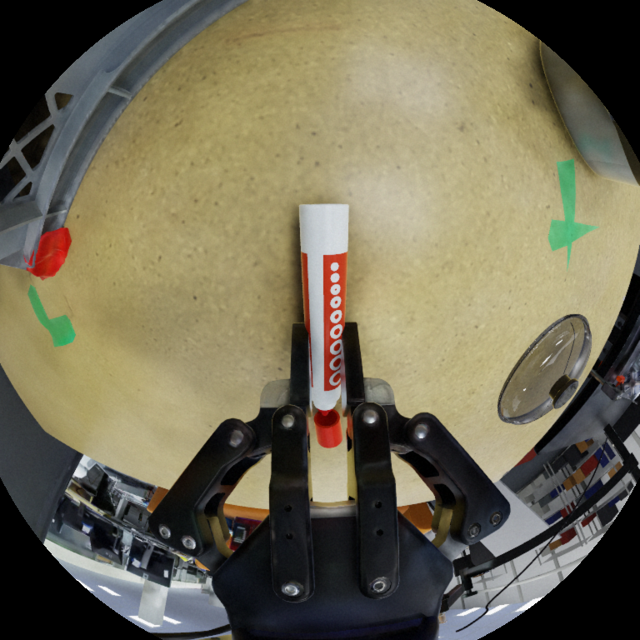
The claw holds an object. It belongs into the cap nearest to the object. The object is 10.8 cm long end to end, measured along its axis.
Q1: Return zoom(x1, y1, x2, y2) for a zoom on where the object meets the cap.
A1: zoom(270, 370, 370, 470)
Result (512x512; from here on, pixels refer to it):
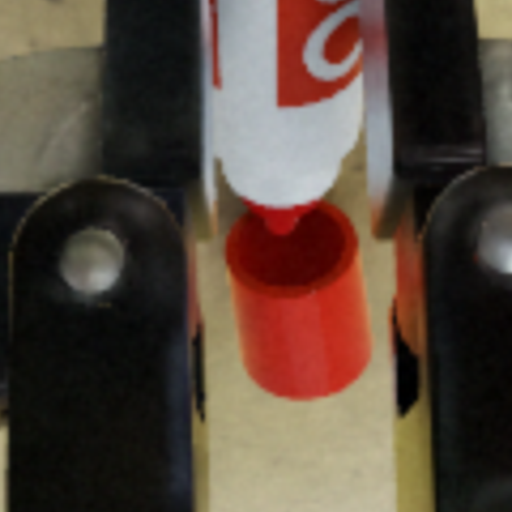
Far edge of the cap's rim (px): (284, 204)
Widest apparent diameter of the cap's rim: 109 px
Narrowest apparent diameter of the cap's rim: 82 px
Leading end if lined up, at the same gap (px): (280, 177)
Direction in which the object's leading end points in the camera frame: [0.01, 0.89, 0.47]
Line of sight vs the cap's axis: 38 deg
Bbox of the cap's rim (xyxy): [237, 204, 345, 287]
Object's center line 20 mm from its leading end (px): (280, 96)
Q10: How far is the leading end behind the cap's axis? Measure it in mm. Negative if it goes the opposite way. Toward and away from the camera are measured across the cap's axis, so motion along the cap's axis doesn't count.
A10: -7.0
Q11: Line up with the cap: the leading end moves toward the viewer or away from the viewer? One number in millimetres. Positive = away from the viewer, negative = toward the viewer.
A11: +7.0
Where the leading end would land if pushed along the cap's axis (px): (291, 289)
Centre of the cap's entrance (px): (290, 244)
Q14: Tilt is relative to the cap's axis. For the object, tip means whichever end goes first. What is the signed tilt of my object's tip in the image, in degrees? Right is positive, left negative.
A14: -6°
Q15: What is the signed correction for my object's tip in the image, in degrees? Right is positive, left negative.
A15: 6°
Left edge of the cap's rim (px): (236, 252)
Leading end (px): (281, 224)
